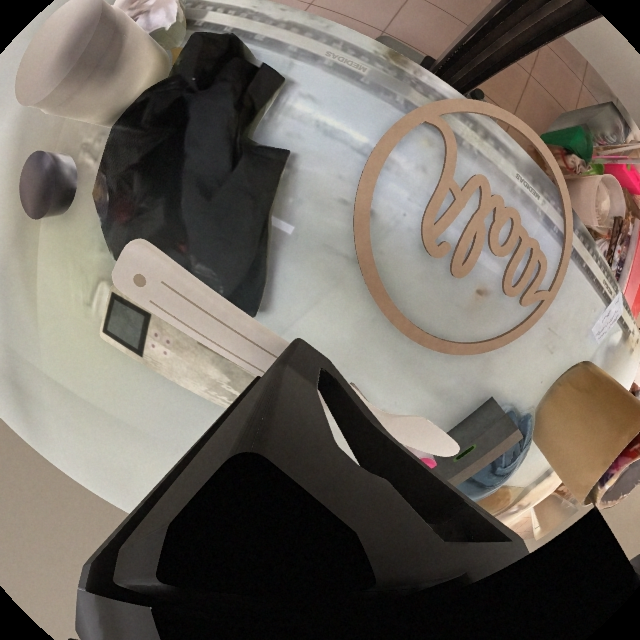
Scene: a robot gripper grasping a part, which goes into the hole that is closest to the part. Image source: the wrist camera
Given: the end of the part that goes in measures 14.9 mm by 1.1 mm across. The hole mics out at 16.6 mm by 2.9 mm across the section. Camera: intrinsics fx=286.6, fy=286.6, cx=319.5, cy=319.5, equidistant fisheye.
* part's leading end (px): (455, 453)
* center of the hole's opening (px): (464, 453)
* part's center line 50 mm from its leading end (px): (421, 436)
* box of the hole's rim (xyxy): [455, 446, 474, 460]
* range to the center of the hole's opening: 22.9 cm
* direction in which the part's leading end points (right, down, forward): [0.70, 0.53, 0.49]
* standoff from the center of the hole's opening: 34 mm
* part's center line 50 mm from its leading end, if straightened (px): (421, 433)
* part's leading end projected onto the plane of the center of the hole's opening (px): (471, 462)
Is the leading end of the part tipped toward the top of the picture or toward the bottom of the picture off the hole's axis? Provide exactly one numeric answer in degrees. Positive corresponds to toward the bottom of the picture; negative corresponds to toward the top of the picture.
-1
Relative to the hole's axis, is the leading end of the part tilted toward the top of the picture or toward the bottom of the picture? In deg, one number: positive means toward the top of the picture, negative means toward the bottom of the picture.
+1
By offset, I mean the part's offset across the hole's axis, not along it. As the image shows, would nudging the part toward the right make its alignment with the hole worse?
Yes
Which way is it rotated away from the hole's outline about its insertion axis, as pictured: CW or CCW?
CW
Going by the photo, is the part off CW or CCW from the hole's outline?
It's off 5° CW.
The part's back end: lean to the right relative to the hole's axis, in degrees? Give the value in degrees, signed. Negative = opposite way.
-1
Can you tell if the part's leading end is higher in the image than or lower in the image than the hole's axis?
lower
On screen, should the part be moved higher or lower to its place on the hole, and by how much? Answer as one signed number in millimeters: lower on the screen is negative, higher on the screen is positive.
+9 mm
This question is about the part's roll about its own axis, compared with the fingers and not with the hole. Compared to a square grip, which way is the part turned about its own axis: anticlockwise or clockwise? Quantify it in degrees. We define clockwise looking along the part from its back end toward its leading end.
clockwise, 6°
